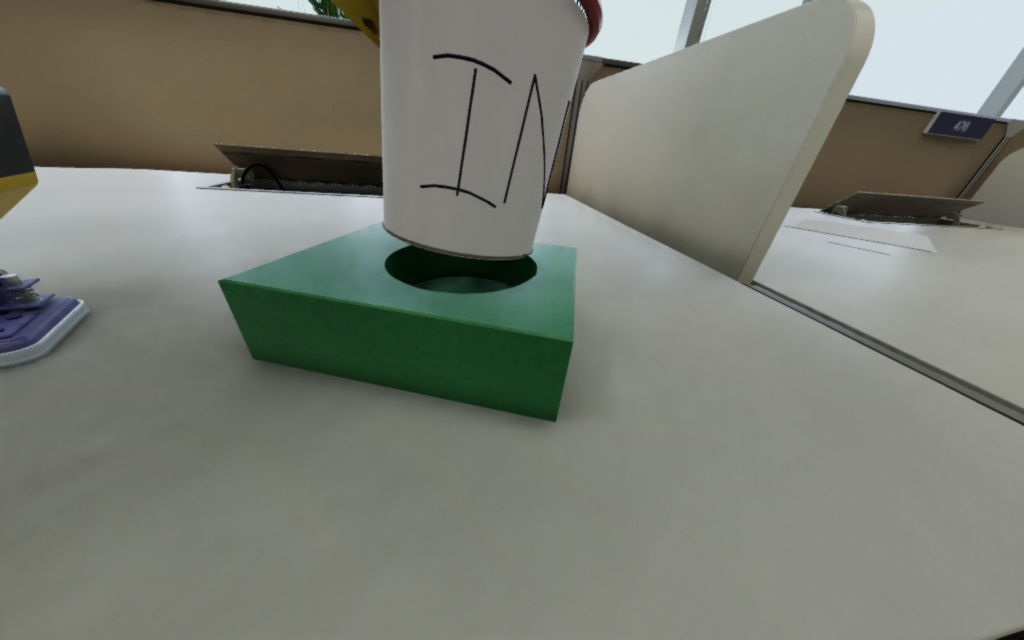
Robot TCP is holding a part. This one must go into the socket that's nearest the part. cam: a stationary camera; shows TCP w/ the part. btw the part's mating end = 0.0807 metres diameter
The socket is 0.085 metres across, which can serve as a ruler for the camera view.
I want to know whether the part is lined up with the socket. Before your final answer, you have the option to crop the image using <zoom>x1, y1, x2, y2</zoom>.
<zoom>240, 0, 760, 520</zoom>
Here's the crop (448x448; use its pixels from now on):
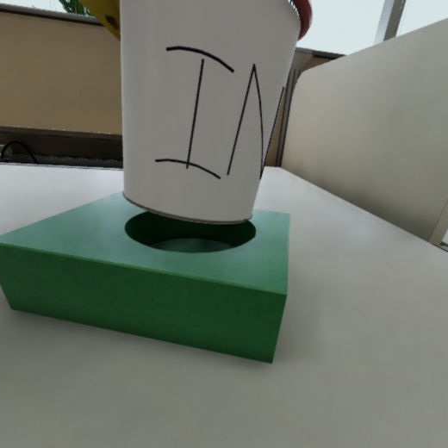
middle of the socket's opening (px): (193, 225)
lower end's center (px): (190, 204)
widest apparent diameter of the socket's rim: 131 px
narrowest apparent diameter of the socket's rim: 46 px
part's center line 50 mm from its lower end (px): (201, 114)
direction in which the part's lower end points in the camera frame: [-0.20, 0.87, 0.45]
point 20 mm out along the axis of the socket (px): (192, 194)
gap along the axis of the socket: 13.5 mm
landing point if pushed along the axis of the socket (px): (190, 224)
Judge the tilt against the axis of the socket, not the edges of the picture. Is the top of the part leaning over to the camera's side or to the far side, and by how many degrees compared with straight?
To the far side, 2 degrees.
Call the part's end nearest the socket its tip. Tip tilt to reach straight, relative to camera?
2° away from the camera.
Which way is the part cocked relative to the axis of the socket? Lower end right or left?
left
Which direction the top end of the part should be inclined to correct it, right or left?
It should be inclined to the left.
